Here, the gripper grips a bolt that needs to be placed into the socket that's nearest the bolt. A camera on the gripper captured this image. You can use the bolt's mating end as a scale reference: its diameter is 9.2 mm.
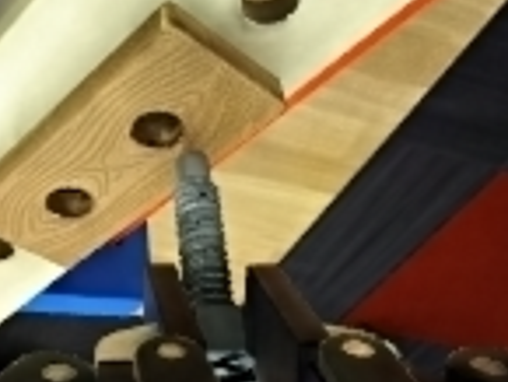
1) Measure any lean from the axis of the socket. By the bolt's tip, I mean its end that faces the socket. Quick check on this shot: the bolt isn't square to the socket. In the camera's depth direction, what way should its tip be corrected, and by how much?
Away from the camera, 10.8°
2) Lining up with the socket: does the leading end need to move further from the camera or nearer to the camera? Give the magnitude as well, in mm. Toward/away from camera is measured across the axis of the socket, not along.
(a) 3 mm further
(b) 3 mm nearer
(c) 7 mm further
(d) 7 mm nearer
d
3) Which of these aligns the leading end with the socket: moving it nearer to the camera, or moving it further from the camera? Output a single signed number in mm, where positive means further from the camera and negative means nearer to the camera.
-7
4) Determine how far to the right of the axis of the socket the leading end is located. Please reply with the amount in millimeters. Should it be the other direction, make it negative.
8
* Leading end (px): (191, 159)
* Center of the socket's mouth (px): (157, 131)
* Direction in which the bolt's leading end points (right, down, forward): [-0.02, -0.82, 0.57]
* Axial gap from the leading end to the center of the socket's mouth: 5 mm
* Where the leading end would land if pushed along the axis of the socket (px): (189, 146)
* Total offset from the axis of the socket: 10 mm
